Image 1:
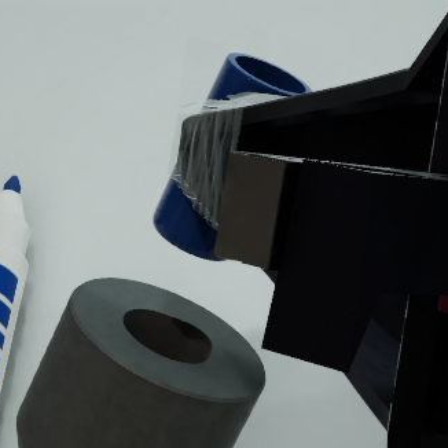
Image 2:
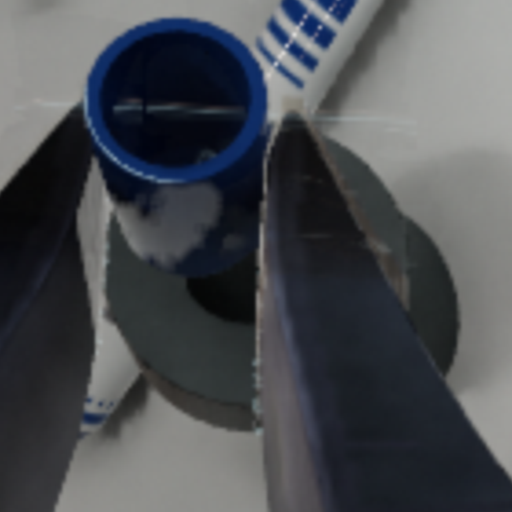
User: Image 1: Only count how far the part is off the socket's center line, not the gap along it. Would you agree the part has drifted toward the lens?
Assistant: Yes
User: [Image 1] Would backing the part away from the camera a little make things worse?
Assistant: No
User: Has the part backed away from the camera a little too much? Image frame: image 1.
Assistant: No
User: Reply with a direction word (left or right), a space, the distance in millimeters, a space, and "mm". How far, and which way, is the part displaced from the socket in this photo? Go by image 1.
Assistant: left 3.3 mm
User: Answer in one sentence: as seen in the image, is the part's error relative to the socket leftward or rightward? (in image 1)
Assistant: Its error is leftward.
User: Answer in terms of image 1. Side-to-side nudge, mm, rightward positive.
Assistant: 3.3 mm
